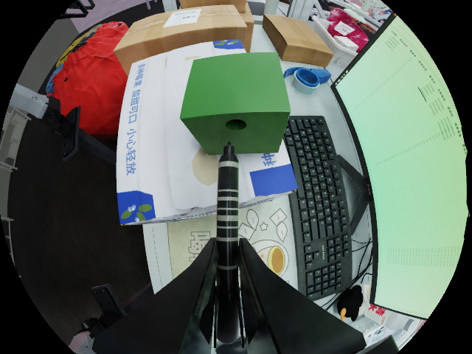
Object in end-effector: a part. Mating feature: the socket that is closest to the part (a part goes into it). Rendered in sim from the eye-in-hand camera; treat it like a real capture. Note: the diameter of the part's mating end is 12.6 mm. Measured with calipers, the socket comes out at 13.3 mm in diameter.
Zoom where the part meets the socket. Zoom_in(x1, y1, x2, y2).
zoom_in(170, 90, 280, 200)
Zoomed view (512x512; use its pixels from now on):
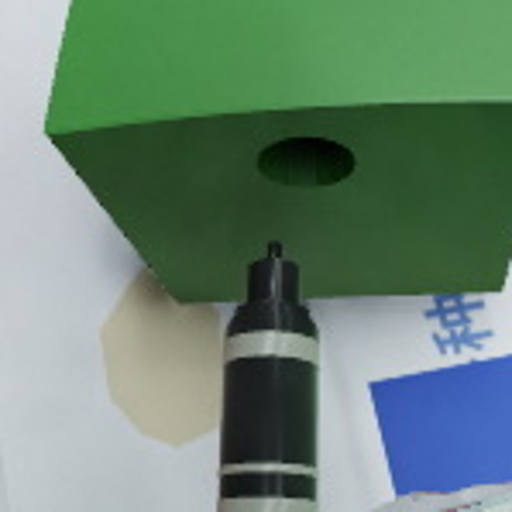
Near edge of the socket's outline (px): [307, 136]

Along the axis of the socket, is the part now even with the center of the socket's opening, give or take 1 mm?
No
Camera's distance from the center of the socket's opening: 10.4 cm
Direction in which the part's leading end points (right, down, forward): [0.01, -0.97, 0.23]
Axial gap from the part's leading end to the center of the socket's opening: 9.4 mm

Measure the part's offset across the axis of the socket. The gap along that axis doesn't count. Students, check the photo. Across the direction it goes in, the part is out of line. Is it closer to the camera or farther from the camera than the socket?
Farther

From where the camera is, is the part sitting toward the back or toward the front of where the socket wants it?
back
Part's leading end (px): [274, 241]
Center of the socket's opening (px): [306, 163]

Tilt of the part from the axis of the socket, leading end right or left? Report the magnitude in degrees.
0°
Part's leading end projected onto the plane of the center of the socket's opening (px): [276, 180]
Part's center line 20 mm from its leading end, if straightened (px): [271, 384]
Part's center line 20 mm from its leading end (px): [271, 384]
